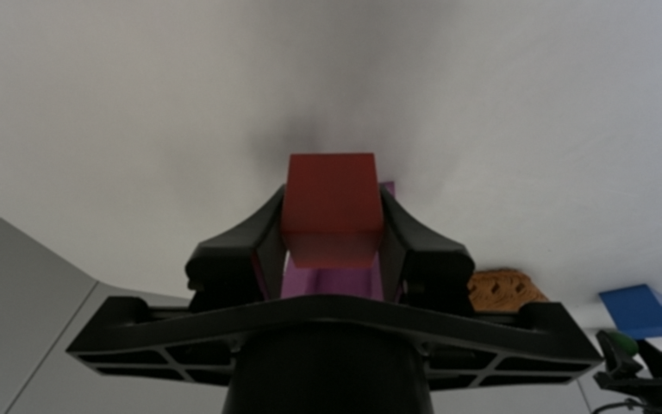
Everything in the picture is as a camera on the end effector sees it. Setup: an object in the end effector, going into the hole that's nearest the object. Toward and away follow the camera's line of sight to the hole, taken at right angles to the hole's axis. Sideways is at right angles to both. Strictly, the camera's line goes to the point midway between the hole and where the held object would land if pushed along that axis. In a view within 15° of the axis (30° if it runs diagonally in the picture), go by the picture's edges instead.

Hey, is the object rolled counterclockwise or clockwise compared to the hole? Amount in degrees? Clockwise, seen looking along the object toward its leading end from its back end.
counterclockwise, 5°
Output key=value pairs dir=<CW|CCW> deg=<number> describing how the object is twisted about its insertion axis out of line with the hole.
dir=CCW deg=5
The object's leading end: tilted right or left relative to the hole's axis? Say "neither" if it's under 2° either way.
left
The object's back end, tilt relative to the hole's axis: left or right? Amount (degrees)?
right, 10°
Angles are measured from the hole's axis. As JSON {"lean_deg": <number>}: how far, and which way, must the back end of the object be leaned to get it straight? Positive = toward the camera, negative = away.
{"lean_deg": -11}
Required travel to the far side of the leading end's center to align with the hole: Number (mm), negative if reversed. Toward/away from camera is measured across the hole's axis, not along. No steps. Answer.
-4
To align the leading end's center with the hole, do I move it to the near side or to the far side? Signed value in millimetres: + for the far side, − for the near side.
-4
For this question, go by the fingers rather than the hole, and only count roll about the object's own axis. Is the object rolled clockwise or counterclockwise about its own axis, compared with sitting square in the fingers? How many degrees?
counterclockwise, 1°
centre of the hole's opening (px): (339, 264)
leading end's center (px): (333, 232)
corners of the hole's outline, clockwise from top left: (314, 237), (371, 235), (371, 299), (303, 297)
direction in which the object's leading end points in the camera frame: [0.02, 0.55, 0.84]
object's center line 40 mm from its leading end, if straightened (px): (314, 191)
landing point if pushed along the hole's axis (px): (344, 257)
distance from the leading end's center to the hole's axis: 7 mm
